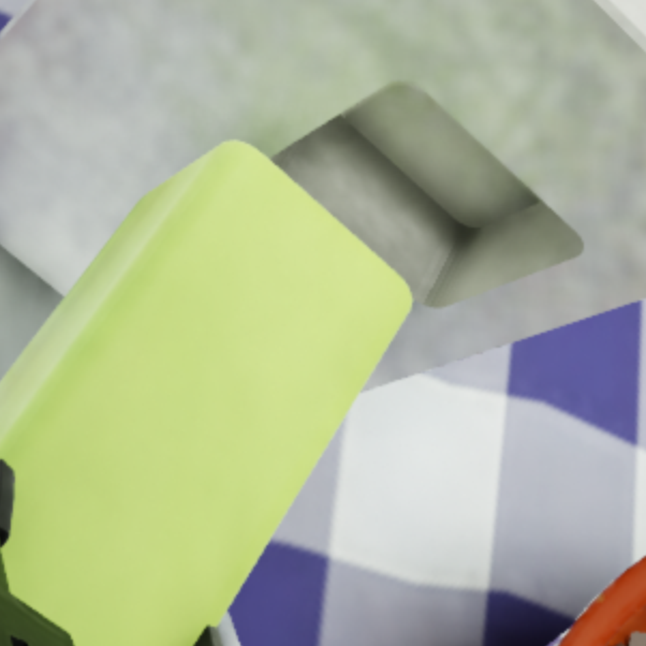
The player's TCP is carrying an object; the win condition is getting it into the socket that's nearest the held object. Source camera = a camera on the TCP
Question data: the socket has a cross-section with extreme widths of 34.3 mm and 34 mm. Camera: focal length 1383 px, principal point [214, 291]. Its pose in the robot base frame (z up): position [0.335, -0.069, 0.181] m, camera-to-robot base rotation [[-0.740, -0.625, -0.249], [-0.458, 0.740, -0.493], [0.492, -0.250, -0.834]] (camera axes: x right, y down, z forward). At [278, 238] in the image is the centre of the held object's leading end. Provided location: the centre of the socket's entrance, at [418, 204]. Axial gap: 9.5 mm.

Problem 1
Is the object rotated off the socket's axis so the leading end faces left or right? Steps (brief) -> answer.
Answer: Leading end at [278, 238]
50 mm back along its center line: [74, 534]
If it were straight, that would be at [97, 537]
The difference has a component of 23.1 px left
At about 8.19 px/mm, that's 23.1 / 8.19 = 2.8 mm
Its tail end leans asin(2.8 / 50) = 3° that way, so its leading end points right
Answer: Right
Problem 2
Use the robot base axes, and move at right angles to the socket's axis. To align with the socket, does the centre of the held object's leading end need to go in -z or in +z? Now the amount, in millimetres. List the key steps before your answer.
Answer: Move right ≈ 14.4 mm, along [-0.94, 0.00, 0.35]
Move away from the camera ≈ -9.9 mm, along [-0.35, 0.00, -0.94]
z: 14.4 × 0.35 + -9.9 × -0.94 = 14.3 mm
Answer: +z, 14.3 mm
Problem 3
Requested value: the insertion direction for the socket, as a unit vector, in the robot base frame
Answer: [0.00, -1.00, 0.00]
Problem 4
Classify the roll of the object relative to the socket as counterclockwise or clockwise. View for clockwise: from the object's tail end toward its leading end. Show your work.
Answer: Across its leading end, its midline runs from [190, 161] to [362, 312]
Matched to the socket, that would run from [191, 160] to [361, 313]
So it's rolled about 2° counterclockwise
Answer: Counterclockwise
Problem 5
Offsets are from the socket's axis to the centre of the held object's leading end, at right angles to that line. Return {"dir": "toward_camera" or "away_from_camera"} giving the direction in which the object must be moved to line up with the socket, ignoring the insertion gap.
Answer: {"dir": "toward_camera"}
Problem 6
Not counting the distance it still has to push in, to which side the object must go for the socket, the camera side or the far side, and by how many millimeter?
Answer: To the camera side, 9.9 mm.
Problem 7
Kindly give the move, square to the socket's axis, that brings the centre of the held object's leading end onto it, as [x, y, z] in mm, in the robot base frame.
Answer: [-10.0, 0.0, 14.3]
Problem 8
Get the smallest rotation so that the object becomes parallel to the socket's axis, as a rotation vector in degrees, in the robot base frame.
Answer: [6, 0, 1]
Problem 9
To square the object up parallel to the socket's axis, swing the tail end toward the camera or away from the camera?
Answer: Toward
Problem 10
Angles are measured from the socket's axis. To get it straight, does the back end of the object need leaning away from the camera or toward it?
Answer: Toward the camera
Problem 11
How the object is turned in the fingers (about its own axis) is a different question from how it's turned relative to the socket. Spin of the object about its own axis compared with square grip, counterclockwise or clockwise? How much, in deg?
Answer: Counterclockwise, 1°
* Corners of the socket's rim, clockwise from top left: [260, 163], [404, 71], [595, 249], [430, 313]
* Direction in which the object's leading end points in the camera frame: [0.52, -0.75, 0.41]
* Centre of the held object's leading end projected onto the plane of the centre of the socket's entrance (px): [307, 189]
